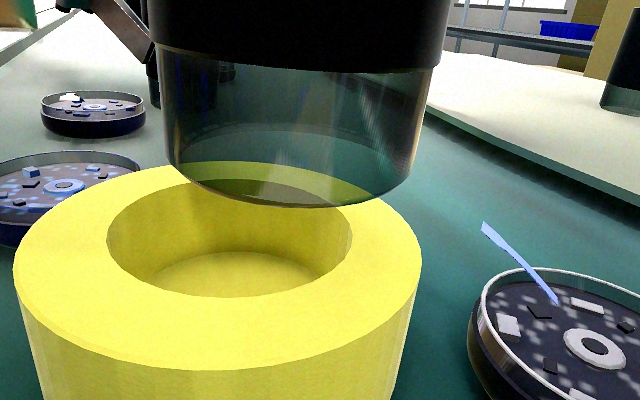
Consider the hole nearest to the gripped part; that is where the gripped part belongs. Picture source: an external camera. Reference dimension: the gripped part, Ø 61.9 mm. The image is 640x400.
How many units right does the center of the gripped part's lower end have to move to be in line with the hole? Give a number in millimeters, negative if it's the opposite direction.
-14
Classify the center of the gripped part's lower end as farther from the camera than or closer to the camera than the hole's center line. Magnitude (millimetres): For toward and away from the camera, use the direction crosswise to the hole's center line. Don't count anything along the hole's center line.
7 mm closer
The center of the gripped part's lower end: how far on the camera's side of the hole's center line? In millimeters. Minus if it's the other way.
7
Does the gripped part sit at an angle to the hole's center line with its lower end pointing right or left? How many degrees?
0°
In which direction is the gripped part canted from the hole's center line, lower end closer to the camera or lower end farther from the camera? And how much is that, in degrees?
0°
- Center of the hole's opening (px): [236, 223]
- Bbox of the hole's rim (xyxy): [107, 178, 352, 297]
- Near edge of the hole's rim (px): [225, 298]
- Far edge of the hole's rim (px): [242, 179]
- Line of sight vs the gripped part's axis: 71°
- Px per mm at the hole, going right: 3.6
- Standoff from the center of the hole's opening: 22 mm
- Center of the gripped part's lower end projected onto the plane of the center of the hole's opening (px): [286, 237]
